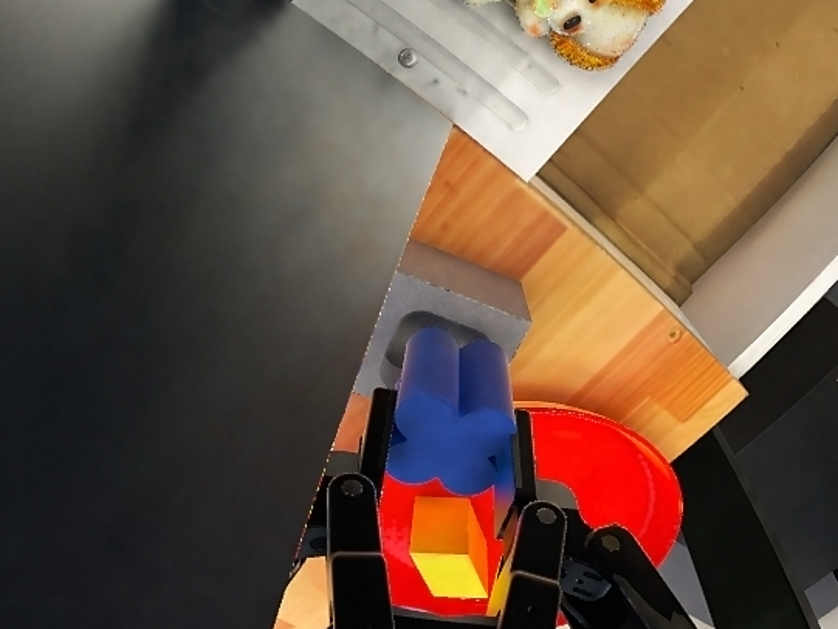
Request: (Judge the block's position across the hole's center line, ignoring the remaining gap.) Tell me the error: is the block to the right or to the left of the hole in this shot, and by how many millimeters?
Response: To the right, 5.7 millimeters
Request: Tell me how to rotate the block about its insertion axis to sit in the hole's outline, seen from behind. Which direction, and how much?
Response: Clockwise, 7 degrees
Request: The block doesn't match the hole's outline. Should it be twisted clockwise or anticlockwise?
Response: clockwise
